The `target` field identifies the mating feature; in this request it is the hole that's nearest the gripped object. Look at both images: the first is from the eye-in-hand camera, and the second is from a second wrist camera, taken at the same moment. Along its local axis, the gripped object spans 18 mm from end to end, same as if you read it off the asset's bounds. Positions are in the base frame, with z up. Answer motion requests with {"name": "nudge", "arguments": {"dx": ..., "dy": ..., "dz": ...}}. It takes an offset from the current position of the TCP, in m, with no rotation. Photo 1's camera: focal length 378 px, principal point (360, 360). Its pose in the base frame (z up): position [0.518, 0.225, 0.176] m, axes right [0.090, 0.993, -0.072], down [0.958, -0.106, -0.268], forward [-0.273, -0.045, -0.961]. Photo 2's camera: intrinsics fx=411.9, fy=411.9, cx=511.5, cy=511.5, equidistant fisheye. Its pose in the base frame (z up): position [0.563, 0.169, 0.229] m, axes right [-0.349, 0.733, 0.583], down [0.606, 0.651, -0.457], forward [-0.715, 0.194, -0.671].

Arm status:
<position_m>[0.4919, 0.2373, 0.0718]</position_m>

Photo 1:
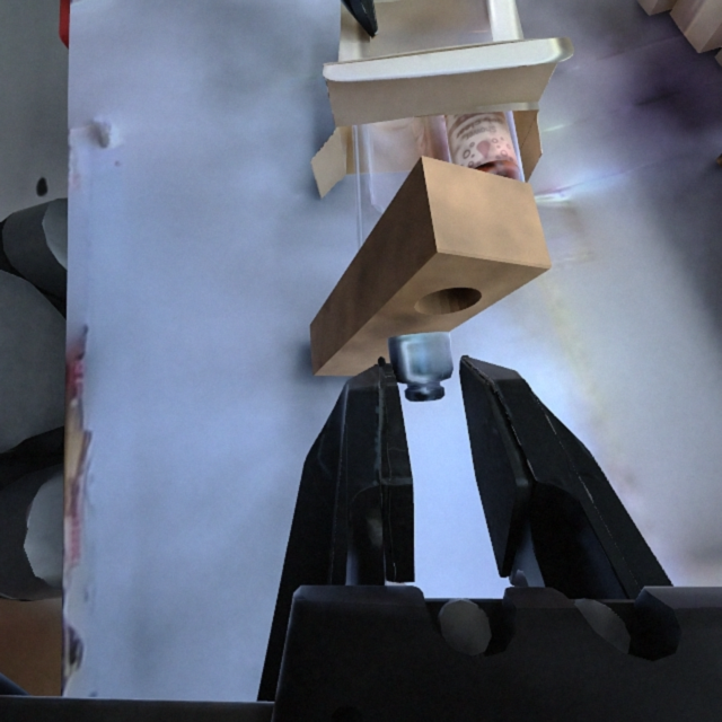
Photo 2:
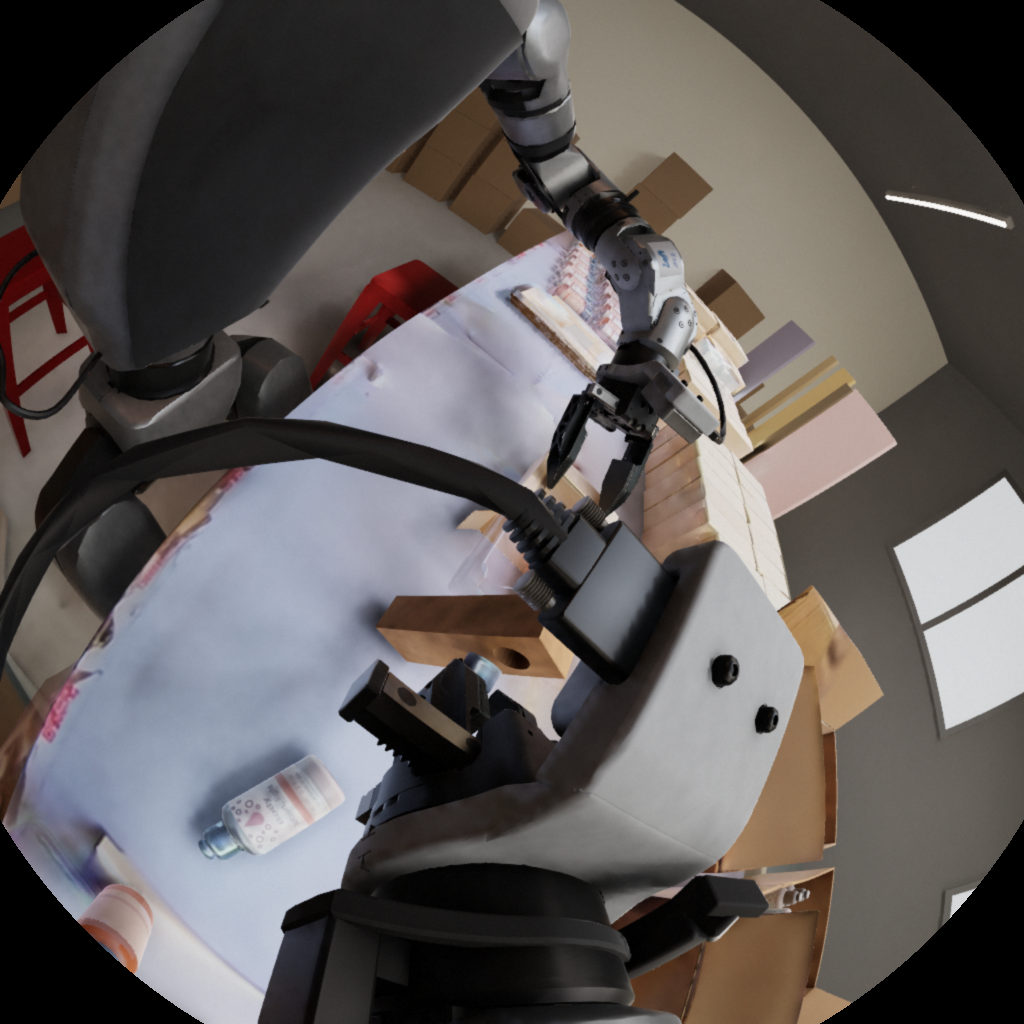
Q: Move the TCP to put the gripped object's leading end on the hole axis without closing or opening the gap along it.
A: {"name": "nudge", "arguments": {"dx": 0.0000, "dy": 0.0087, "dz": 0.0048}}
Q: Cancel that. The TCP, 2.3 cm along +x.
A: {"name": "nudge", "arguments": {"dx": 0.0230, "dy": 0.0000, "dz": 0.0000}}
